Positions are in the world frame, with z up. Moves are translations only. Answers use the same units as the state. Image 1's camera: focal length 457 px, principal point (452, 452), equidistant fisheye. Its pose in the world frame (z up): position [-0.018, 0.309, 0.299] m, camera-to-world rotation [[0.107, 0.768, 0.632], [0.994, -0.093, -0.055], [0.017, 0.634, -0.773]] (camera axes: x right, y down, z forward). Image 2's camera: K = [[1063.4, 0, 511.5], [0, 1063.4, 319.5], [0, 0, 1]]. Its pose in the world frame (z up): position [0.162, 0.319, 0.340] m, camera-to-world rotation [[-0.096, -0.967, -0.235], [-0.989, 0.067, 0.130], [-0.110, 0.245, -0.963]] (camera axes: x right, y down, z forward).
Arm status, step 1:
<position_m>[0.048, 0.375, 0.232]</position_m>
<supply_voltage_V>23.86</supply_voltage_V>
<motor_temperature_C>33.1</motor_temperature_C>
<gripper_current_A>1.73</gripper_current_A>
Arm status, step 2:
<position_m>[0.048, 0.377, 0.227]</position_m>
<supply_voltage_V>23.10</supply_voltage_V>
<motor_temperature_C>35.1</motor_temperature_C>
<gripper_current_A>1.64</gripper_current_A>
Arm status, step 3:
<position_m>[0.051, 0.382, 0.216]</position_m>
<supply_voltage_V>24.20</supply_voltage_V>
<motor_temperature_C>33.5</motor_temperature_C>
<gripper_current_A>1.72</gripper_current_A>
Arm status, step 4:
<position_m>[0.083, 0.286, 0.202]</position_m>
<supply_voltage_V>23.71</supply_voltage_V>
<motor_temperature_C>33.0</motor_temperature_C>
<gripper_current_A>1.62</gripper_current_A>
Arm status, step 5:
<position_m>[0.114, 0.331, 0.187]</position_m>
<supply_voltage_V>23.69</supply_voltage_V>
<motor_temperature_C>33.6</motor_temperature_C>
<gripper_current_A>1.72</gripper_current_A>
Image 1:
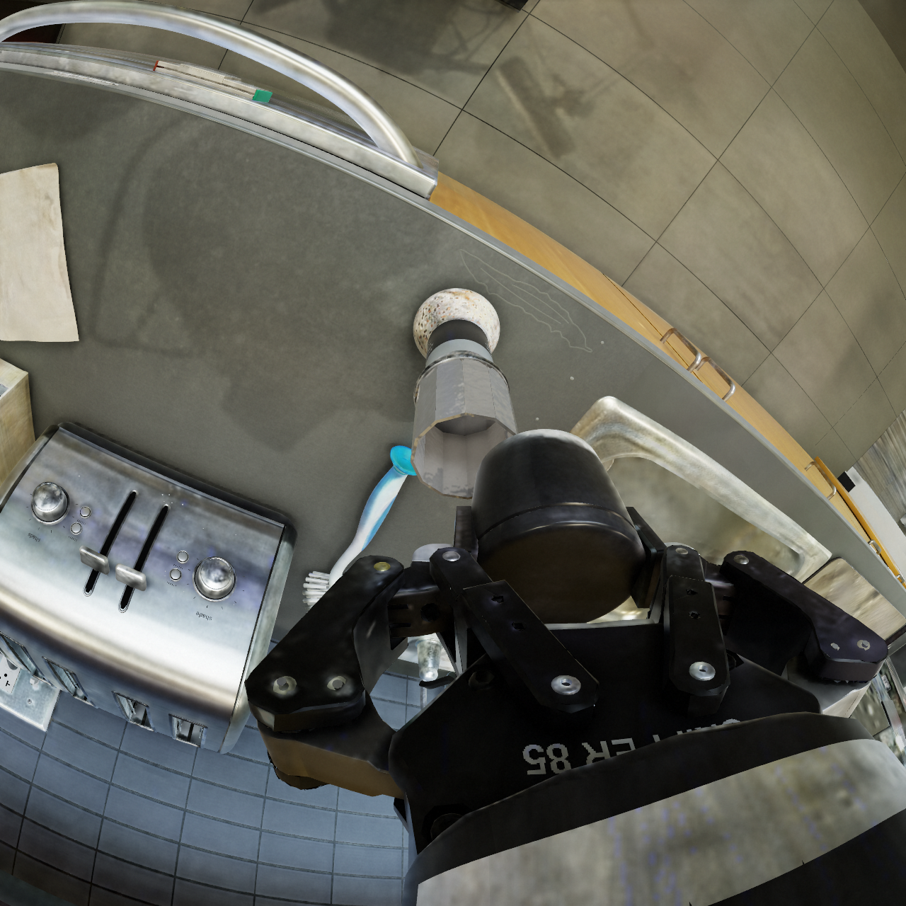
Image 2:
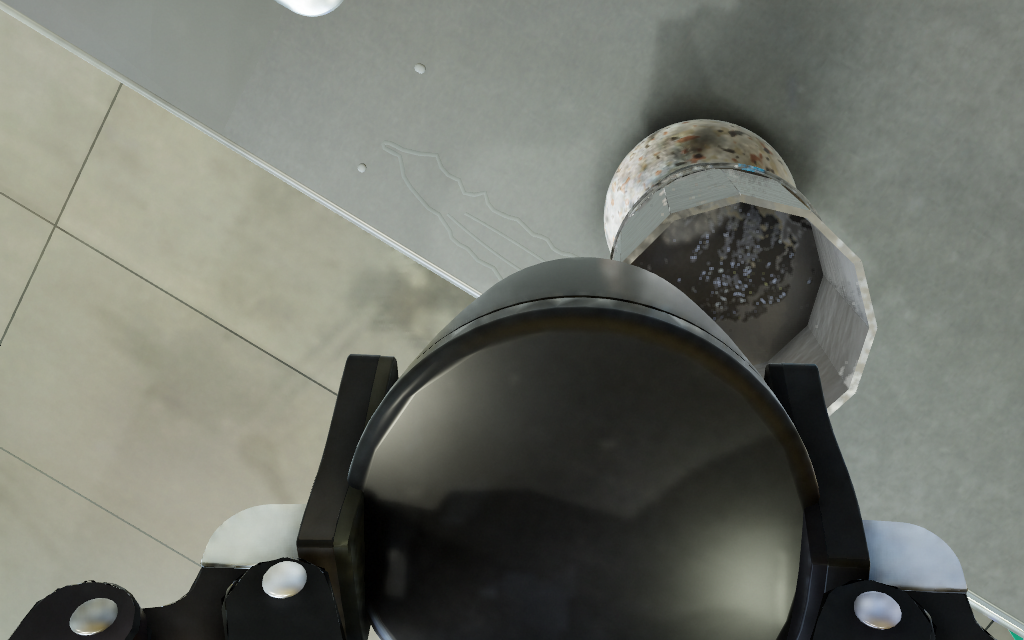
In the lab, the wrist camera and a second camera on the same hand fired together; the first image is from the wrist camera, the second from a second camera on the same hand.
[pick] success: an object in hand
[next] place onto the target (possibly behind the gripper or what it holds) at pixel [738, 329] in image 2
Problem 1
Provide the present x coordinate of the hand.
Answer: 0.114 m

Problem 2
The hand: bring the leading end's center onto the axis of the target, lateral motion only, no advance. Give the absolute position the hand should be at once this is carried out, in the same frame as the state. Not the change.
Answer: [0.119, 0.303, 0.187]
